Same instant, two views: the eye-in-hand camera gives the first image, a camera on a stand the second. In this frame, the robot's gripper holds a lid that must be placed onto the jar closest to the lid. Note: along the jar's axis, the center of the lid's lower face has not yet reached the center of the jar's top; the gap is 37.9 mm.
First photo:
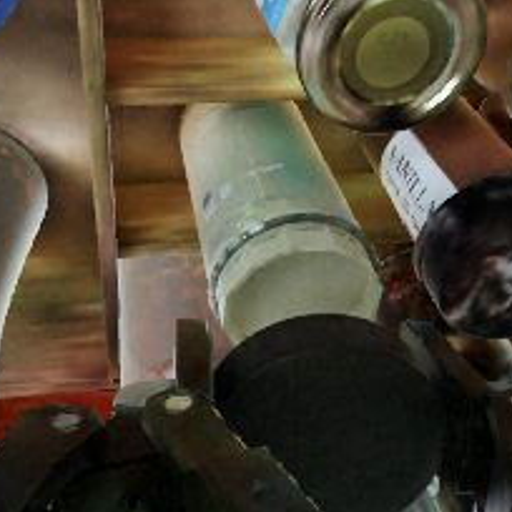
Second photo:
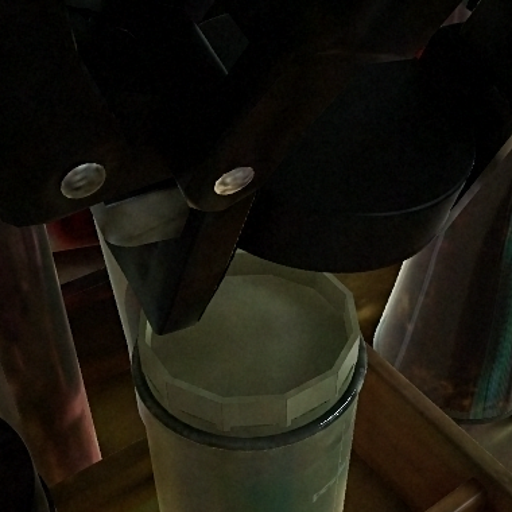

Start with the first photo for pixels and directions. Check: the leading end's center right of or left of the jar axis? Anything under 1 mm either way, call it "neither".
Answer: Left
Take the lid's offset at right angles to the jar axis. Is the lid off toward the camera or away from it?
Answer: toward
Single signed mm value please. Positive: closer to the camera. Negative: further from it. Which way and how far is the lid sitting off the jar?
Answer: 8.5
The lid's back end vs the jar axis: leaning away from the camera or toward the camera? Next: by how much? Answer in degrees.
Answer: 14° toward
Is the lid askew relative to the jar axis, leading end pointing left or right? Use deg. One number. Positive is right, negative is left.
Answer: 0
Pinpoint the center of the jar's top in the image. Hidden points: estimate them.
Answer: [302, 308]
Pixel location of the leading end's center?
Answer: [314, 412]
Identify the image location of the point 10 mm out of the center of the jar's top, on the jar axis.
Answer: [312, 336]
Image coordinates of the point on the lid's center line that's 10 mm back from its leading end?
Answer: [324, 444]
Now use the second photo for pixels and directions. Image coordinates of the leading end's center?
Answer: [307, 157]
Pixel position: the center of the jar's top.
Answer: [250, 316]
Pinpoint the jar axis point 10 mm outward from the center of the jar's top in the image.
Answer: [249, 279]
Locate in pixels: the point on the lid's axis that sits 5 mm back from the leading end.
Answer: [314, 133]
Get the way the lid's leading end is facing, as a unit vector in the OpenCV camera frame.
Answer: [-0.25, 0.64, 0.73]
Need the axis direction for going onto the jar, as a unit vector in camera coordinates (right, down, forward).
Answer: [-0.05, 0.75, 0.65]
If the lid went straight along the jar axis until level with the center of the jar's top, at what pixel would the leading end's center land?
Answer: [300, 319]
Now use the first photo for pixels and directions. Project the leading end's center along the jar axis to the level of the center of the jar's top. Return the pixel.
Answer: [277, 293]
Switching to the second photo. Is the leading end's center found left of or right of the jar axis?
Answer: Right
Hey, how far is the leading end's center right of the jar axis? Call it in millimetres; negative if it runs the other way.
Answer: +9.9
